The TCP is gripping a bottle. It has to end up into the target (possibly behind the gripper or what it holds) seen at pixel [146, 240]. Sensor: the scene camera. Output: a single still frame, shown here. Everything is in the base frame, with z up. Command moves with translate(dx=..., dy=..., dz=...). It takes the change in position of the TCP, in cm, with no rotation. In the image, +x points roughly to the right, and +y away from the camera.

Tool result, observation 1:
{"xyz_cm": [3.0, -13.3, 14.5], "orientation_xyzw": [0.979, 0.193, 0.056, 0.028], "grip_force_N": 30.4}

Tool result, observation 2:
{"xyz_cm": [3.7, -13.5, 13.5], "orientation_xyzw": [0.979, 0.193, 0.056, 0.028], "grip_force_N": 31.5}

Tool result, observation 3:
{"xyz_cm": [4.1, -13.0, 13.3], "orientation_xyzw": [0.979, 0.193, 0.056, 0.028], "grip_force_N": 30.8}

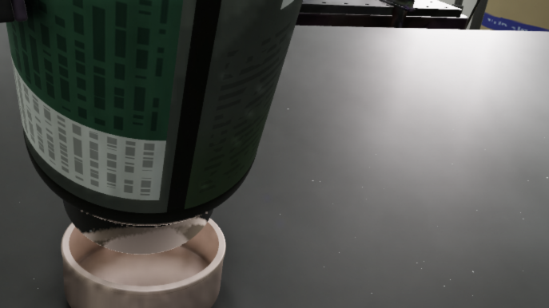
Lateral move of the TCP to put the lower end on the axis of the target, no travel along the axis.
translate(dx=0.2, dy=-0.1, dz=0.0)
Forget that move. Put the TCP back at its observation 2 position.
translate(dx=-0.4, dy=-0.5, dz=0.2)
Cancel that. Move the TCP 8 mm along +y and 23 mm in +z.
translate(dx=0.0, dy=0.8, dz=2.3)
